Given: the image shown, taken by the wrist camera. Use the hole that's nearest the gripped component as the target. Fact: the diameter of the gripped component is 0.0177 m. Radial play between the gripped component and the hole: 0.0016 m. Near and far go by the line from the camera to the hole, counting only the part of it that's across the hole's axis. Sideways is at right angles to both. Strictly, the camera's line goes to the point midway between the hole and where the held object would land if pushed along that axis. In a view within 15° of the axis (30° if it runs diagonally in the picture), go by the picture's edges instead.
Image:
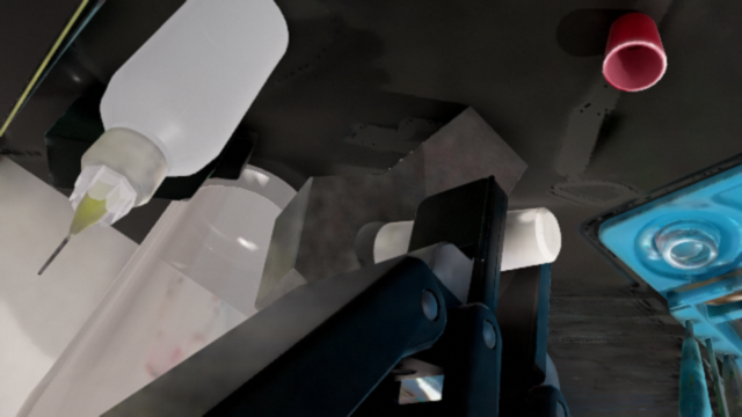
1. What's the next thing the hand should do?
Tilt the gripped component's back end 25.0° up in the image and 4.9° toward the camera, pivoting on its leading end. Shift the gripped component 1.2 mm up in the image and 2.6 mm away from the camera. Then push it straight in.
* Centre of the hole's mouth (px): (388, 255)
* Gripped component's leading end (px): (393, 256)
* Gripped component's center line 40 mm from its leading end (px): (532, 236)
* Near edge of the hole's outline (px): (365, 273)
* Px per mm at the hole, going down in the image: 3.7
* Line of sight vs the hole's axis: 43.0°
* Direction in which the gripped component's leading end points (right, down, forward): [-0.77, 0.16, 0.62]
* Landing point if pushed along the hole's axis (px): (385, 263)
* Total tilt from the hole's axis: 25.4°
